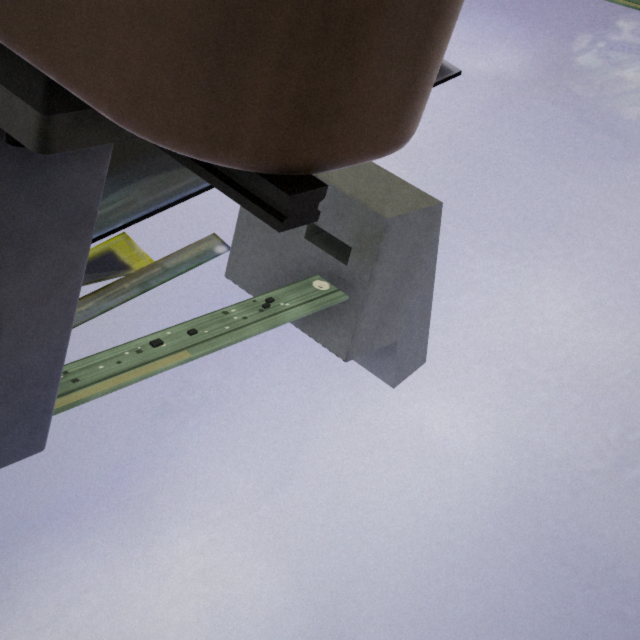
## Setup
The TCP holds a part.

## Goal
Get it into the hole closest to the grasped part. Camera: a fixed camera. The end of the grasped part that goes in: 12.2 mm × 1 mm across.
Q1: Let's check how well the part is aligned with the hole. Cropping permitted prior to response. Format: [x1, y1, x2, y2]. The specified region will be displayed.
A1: [220, 170, 450, 400]
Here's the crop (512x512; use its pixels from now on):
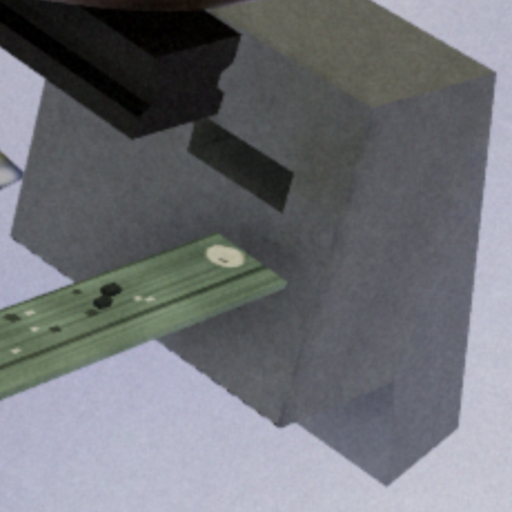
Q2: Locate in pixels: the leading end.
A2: [250, 259]
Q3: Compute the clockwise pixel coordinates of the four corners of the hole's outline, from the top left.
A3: [197, 111], [294, 173], [282, 213], [187, 151]
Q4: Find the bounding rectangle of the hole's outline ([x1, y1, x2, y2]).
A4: [187, 111, 294, 213]
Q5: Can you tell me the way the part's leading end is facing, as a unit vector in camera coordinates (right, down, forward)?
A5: [0.65, -0.26, 0.71]
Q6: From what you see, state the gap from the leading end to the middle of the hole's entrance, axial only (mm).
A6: 7 mm
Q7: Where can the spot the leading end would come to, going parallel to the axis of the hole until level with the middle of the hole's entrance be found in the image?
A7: [287, 247]
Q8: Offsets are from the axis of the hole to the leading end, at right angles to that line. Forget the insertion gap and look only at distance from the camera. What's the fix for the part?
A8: Move it away from the camera.
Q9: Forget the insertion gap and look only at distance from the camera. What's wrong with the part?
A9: Too close to the camera.
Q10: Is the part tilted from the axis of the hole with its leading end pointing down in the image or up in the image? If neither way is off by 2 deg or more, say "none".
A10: none
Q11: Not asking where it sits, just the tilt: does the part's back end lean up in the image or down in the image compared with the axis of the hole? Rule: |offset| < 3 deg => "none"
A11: none
